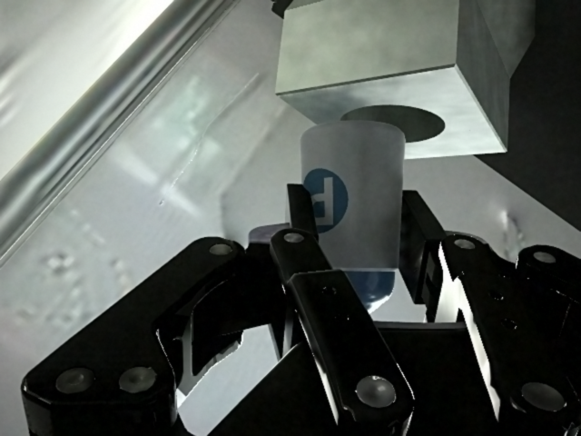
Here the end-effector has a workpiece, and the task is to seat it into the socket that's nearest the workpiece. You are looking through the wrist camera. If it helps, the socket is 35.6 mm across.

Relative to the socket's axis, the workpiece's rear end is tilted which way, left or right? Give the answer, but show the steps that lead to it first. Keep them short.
Leading end at (351, 132)
30 mm back along its center line: (351, 222)
If it were straight, that would be at (343, 220)
The difference has a component of 7.5 px right
At about 3.09 px/mm, that's 7.5 / 3.09 = 2.4 mm
Its rear end leans asin(2.4 / 30) = 5° that way, so its leading end points left
Answer: right
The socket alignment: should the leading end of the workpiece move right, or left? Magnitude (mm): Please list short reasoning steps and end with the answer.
Leading end at (351, 132), socket at (391, 125)
Gap along the axis ≈ 5.5 mm
Pushed straight in, it lands at (353, 116)
Its miss has a component of 38.7 px left
Scale that way ≈ 2.98 px/mm
Offset = 38.7 / 2.98 = 13.0 mm
Answer: right, 13.0 mm
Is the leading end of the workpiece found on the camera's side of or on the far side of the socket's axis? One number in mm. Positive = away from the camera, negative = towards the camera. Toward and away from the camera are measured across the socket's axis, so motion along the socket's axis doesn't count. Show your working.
Leading end at (351, 132), socket at (391, 125)
Gap along the axis ≈ 5.5 mm
Pushed straight in, it lands at (353, 116)
Its miss has a component of 6.8 px towards the camera
Scale that way ≈ 1.1 px/mm
Offset = 6.8 / 1.1 = 6.2 mm
Answer: -6.2
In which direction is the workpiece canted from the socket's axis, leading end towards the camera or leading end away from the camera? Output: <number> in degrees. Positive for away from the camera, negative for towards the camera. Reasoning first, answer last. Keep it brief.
If it were straight, the workpiece would be seen about 70° from end-on
It's seen about 75° from end-on
Its rear end leans 75 - 70 = 5° away from the camera, so its leading end points towards the camera
Answer: -5
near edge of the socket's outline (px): (395, 104)
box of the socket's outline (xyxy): [339, 104, 445, 143]
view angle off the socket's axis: 69 degrees
